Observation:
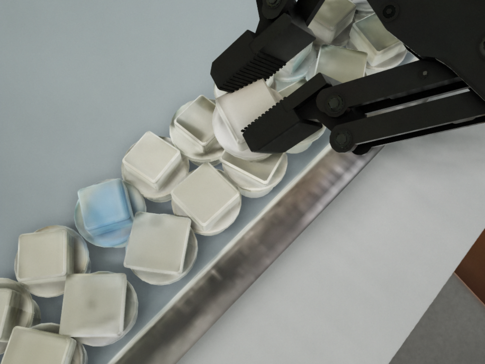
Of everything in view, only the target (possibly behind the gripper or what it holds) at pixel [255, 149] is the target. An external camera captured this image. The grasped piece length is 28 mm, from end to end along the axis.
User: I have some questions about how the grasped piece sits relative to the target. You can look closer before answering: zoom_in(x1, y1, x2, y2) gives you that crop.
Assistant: zoom_in(160, 50, 320, 210)
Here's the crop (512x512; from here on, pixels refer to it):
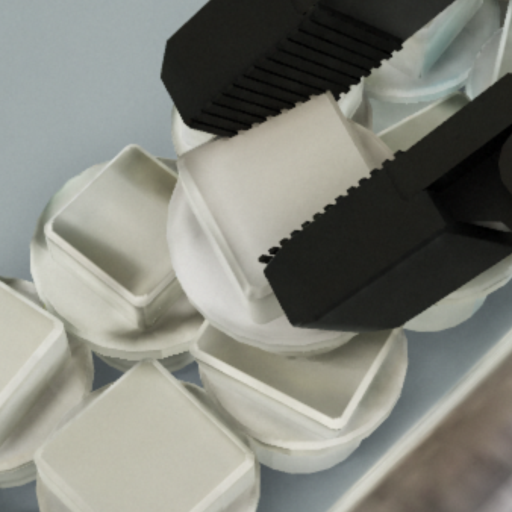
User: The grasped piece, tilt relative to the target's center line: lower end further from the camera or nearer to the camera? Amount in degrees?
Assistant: Further, 9 deg
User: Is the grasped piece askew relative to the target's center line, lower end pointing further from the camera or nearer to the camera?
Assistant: Further
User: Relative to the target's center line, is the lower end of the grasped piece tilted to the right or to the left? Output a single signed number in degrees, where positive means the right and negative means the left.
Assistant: 3
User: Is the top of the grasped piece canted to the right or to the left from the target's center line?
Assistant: Left
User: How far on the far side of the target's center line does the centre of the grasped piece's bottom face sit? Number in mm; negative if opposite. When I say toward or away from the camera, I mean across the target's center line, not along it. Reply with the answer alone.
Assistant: 4.1
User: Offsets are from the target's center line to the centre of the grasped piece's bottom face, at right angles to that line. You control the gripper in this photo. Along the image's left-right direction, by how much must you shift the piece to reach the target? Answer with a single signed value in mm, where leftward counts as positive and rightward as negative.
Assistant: -0.9 mm
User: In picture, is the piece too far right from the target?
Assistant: No
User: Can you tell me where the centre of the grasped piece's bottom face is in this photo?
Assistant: [299, 280]
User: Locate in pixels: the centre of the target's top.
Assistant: [305, 318]
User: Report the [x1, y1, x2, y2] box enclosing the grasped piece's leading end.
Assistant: [217, 203, 381, 359]
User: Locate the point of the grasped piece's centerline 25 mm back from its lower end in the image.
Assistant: [289, 201]
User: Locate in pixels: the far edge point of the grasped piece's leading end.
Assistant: [302, 202]
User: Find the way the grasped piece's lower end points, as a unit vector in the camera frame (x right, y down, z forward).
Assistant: [0.06, 0.23, 0.97]
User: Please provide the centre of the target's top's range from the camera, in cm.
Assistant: 18.0 cm
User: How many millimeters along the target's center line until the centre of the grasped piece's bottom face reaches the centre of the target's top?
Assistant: 1.9 mm
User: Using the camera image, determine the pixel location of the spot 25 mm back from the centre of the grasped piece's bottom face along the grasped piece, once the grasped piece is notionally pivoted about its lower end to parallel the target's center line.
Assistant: [304, 166]
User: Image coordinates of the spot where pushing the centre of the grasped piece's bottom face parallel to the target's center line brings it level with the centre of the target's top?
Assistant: [298, 287]
